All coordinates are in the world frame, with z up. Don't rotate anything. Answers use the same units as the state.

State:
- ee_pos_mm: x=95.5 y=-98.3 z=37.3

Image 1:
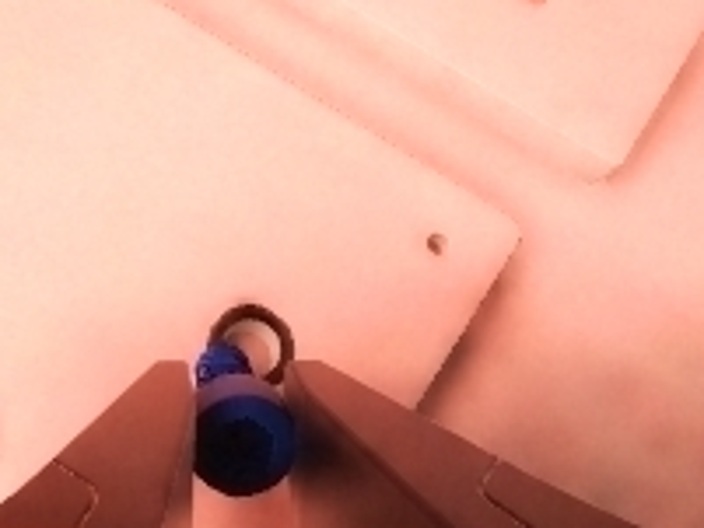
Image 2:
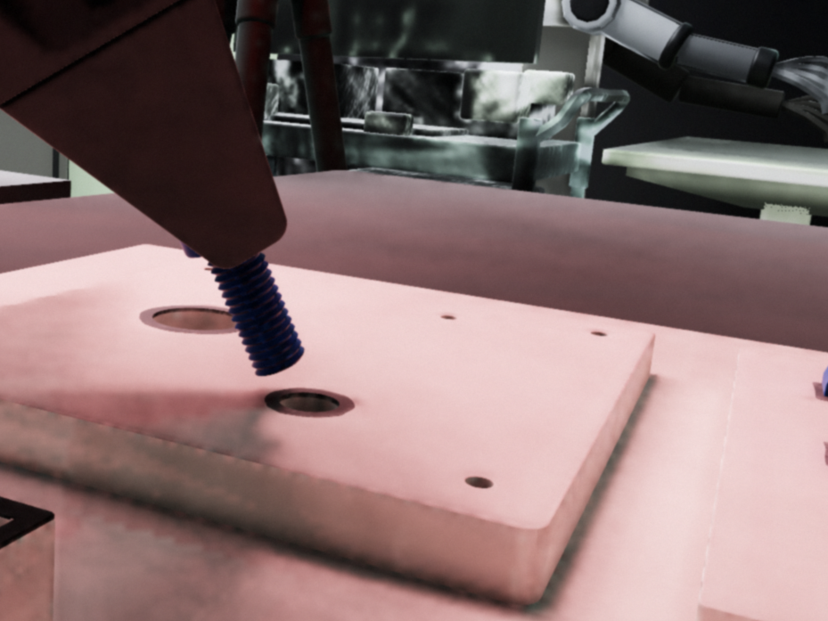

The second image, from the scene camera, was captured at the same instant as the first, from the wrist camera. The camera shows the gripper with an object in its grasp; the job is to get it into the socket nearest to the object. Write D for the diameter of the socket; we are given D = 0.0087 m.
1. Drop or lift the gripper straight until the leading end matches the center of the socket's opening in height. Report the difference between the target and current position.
x=0.0 y=0.0 z=-4.4
